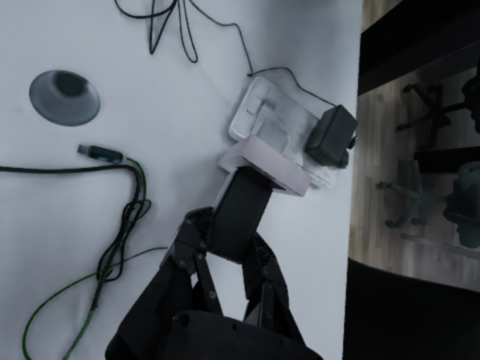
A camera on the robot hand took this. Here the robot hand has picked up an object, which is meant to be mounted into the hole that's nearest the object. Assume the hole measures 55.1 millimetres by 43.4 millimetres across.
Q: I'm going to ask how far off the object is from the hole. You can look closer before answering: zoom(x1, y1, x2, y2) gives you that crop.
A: zoom(150, 120, 300, 270)
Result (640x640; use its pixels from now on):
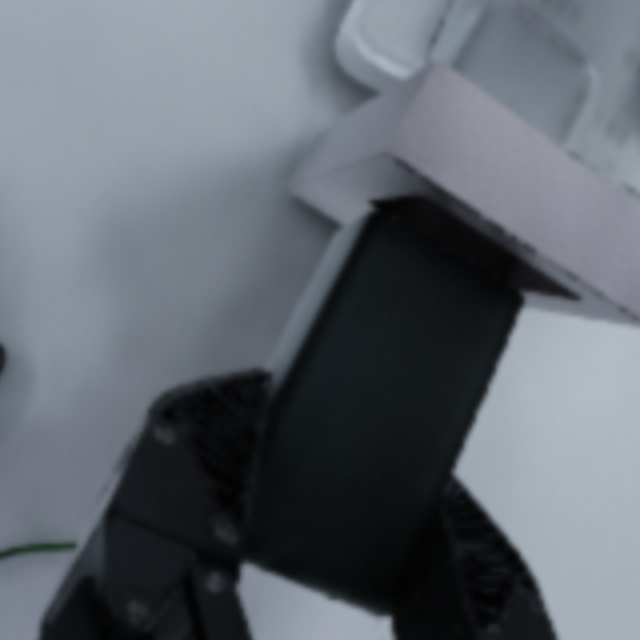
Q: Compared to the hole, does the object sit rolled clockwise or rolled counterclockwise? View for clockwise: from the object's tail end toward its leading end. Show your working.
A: Across its leading end, its midline runs from (355, 216) to (497, 296)
Matched to the hole, that would run from (358, 214) to (493, 297)
So it's rolled about 6° counterclockwise
=> counterclockwise
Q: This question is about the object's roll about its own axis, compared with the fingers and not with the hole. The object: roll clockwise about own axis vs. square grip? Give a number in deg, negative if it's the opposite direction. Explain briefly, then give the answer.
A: Across its leading end, its midline runs from (355, 216) to (497, 296)
Square in the fingers, that would run from (356, 215) to (496, 296)
So it's rolled about 1° counterclockwise
=> -1
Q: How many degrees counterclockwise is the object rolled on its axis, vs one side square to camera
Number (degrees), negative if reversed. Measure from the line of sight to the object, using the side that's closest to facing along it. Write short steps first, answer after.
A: Across its leading end, its midline runs from (355, 216) to (497, 296)
Square to the camera, that would run from (352, 221) to (505, 293)
So it's rolled about 15° clockwise
=> -15
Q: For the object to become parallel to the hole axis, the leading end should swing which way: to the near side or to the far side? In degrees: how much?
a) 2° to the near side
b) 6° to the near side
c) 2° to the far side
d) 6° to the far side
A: b
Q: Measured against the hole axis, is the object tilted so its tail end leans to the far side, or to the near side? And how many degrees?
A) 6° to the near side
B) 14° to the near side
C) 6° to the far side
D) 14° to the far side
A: A
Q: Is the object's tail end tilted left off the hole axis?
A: no
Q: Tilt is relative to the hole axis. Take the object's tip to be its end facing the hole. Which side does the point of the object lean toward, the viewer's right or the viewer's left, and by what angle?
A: The viewer's left, 3°
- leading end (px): (428, 257)
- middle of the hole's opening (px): (469, 248)
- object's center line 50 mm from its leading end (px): (351, 420)
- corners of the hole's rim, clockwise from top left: (365, 201), (419, 192), (587, 301), (506, 290)
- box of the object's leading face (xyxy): [339, 202, 528, 301]
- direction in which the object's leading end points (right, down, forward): [0.43, -0.87, 0.26]
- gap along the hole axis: 7.1 mm
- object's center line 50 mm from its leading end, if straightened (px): (342, 415)
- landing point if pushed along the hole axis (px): (439, 235)
